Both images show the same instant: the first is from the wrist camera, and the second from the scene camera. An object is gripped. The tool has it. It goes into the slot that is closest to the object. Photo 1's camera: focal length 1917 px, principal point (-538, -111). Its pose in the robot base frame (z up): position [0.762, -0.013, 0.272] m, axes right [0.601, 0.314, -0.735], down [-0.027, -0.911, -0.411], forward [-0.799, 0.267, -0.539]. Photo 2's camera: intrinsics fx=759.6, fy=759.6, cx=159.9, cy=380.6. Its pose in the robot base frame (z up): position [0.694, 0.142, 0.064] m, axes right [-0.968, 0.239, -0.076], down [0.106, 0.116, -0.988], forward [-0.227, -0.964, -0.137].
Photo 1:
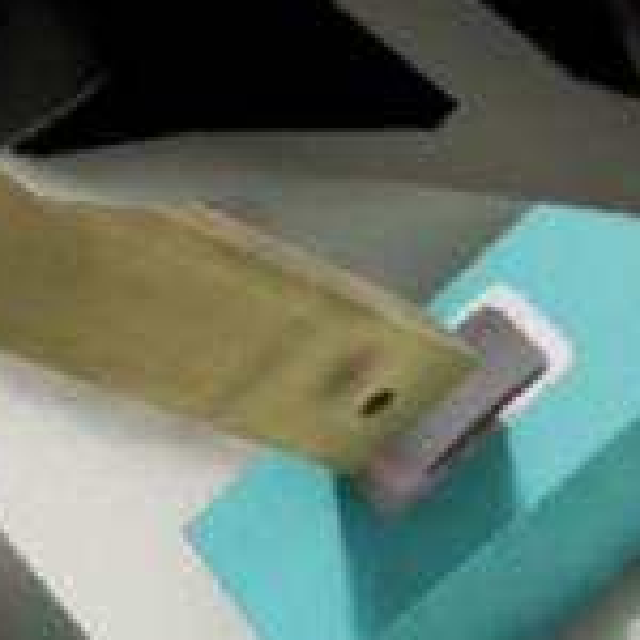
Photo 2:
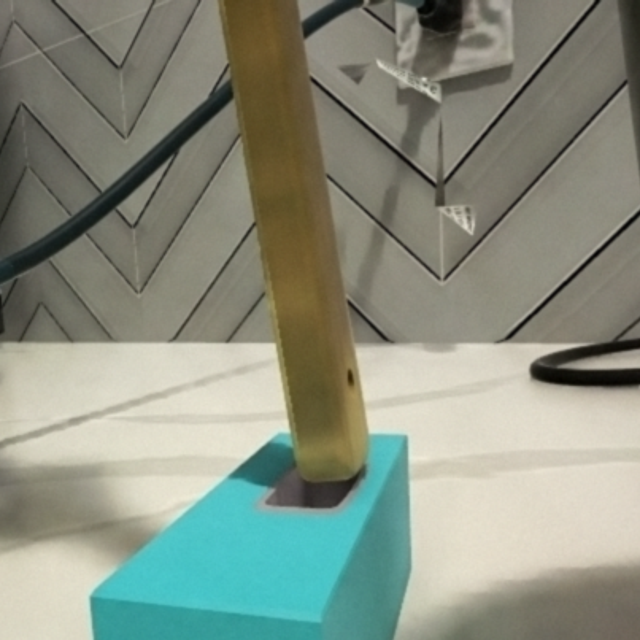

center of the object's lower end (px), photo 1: (399, 397)
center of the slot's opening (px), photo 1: (442, 397)
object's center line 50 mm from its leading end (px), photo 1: (215, 318)
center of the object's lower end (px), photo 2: (340, 470)
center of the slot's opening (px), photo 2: (317, 483)
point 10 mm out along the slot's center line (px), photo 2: (314, 422)
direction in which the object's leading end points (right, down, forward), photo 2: [0.17, 0.98, 0.08]
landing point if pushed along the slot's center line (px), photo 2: (340, 477)
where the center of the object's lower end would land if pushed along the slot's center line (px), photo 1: (404, 400)
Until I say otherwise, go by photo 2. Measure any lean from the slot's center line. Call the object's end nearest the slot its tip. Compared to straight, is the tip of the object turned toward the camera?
Yes
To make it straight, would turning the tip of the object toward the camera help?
No
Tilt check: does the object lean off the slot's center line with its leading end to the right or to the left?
right
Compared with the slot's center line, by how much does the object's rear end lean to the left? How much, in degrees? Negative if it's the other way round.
+6
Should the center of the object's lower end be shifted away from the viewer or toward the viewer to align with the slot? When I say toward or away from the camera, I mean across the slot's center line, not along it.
toward
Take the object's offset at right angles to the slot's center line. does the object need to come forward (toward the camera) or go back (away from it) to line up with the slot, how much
forward, 3.0 mm
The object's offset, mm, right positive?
3.6 mm
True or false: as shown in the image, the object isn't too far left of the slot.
True
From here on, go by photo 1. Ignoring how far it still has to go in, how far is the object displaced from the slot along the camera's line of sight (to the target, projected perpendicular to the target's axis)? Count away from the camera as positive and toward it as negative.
+3.9 mm
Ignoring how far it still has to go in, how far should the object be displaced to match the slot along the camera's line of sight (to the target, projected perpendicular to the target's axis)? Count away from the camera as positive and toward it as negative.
-3.9 mm
